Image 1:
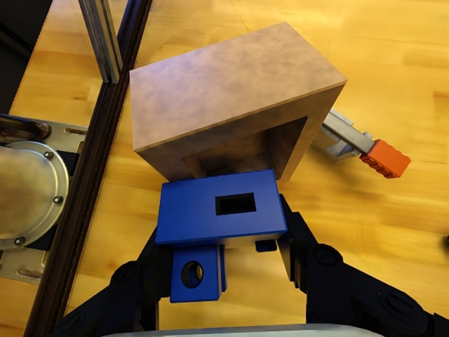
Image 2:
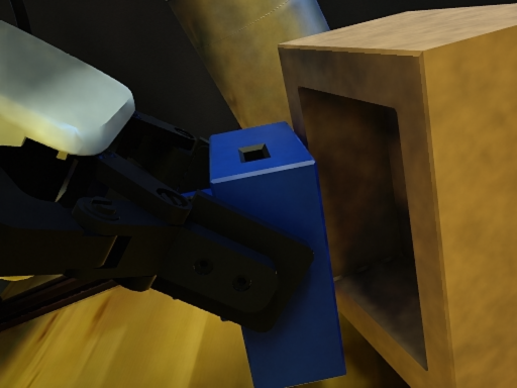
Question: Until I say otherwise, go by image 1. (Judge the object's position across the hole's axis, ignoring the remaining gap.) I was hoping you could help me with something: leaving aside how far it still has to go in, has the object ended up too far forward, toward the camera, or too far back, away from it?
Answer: back
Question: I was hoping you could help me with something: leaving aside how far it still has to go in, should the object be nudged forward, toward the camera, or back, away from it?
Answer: forward
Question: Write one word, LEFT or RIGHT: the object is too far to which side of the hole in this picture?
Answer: LEFT
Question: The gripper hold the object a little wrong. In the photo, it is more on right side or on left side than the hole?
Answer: Left side
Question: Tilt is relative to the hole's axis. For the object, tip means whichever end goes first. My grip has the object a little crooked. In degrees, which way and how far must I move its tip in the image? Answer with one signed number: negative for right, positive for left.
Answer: 13°
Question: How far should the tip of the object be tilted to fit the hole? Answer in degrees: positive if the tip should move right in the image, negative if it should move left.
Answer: -13°
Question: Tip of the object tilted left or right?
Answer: Right
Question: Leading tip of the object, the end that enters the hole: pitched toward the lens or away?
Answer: Away
